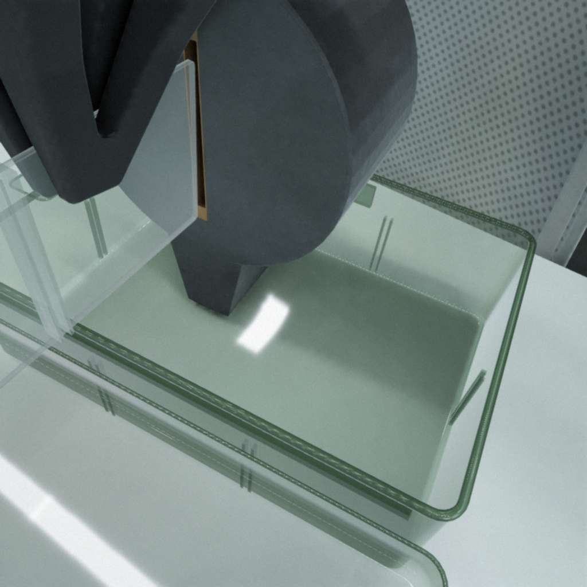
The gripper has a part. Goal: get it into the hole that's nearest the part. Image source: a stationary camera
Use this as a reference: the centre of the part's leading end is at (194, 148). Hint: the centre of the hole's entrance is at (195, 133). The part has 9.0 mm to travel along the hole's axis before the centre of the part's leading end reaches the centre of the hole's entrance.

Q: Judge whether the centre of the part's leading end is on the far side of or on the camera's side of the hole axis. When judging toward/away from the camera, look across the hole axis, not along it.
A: Camera's side
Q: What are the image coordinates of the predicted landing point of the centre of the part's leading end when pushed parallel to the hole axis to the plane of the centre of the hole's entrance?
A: (212, 134)
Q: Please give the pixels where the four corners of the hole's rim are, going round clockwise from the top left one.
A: (183, 38), (196, 42), (205, 208), (195, 204)
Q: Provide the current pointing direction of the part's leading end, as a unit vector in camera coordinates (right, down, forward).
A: [0.51, -0.63, 0.59]
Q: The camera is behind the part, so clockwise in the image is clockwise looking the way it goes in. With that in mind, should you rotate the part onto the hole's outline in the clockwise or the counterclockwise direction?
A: Rotate it in the counterclockwise direction.
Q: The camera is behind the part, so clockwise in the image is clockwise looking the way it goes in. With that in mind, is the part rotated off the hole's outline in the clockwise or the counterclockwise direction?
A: It's rotated off in the clockwise direction.
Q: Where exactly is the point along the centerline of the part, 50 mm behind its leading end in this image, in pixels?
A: (49, 255)
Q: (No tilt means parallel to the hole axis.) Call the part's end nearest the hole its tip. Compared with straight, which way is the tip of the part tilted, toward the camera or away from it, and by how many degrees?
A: Toward the camera, 3°
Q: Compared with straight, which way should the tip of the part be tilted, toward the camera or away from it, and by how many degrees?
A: Away from the camera, 3°
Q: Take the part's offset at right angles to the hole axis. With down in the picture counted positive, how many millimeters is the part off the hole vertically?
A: 3 mm
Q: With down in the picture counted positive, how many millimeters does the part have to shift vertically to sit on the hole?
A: -3 mm
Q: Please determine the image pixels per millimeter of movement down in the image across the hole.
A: 3.7
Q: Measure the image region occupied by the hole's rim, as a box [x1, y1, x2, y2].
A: [183, 38, 205, 208]
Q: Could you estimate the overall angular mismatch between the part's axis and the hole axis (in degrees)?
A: 4°
